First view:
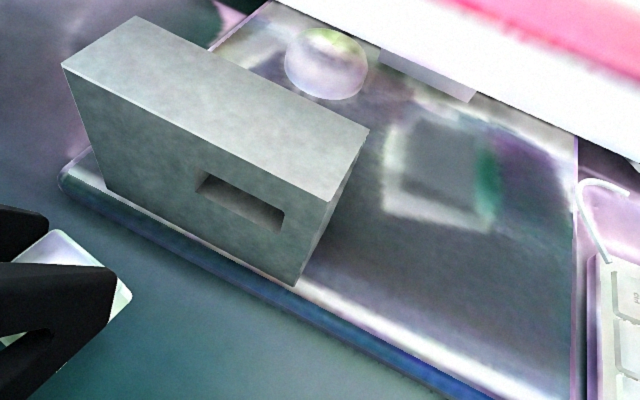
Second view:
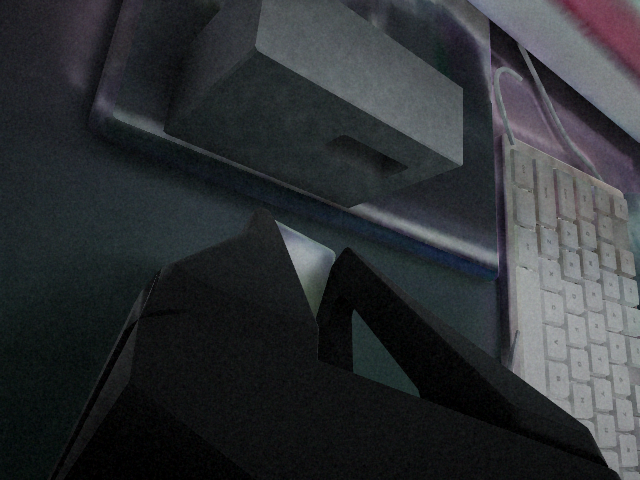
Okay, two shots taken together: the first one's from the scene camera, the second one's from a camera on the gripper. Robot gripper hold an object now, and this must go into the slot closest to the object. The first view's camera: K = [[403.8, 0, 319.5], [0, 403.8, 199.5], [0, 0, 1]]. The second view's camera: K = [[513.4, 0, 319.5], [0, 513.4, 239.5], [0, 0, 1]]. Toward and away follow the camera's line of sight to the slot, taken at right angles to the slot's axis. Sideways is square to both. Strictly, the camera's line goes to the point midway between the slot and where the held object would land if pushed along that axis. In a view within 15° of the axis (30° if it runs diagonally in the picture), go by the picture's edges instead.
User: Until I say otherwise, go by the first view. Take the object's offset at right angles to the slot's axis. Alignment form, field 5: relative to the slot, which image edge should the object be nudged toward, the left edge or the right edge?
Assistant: Right edge
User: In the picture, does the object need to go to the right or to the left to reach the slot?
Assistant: It needs to go to the right.
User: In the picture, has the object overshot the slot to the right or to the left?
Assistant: It has overshot to the left.
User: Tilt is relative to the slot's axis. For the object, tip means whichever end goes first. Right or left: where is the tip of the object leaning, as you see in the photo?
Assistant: right
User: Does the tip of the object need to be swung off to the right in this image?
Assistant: No.
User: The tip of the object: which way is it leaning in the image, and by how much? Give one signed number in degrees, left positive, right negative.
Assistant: -8°
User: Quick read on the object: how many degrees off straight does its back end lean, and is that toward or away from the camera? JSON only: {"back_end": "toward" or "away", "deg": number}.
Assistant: {"back_end": "away", "deg": 9}
